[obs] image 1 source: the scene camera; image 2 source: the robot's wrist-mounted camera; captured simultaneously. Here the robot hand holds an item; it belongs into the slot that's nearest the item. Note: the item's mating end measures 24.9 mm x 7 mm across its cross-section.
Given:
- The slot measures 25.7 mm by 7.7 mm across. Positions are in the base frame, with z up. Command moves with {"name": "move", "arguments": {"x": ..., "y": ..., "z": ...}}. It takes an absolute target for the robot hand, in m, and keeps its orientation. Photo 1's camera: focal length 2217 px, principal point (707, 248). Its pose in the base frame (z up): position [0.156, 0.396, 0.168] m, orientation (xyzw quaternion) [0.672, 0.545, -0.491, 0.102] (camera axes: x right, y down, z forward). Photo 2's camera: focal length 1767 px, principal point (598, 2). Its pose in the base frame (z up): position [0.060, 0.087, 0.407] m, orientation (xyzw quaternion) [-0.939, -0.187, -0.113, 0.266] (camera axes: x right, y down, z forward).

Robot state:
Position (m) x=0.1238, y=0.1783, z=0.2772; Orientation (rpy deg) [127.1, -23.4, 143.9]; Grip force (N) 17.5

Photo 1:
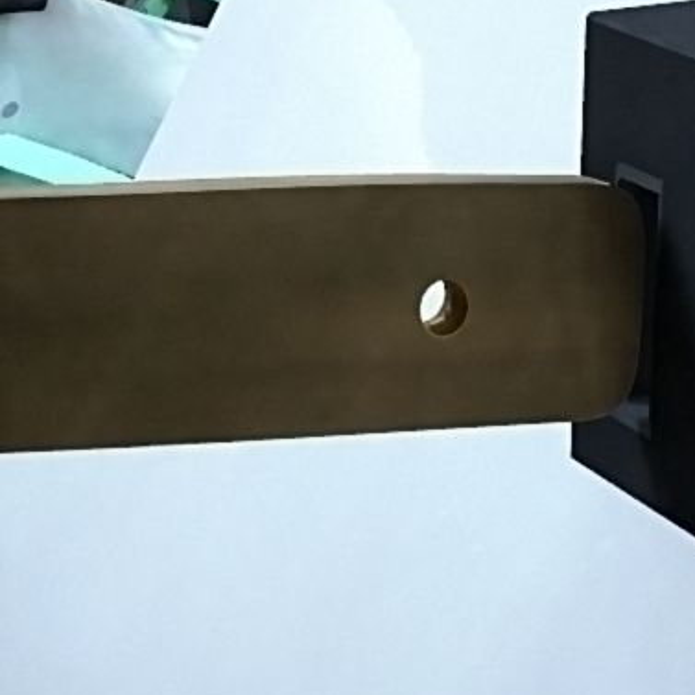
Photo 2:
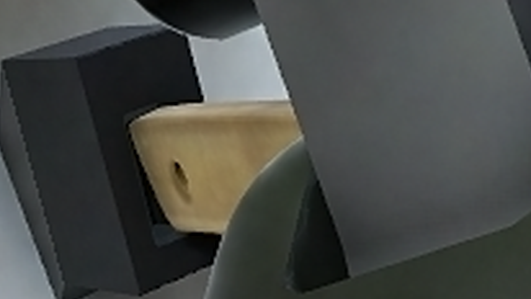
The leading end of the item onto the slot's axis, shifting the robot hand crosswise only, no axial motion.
{"name": "move", "arguments": {"x": 0.1239, "y": 0.1772, "z": 0.2769}}
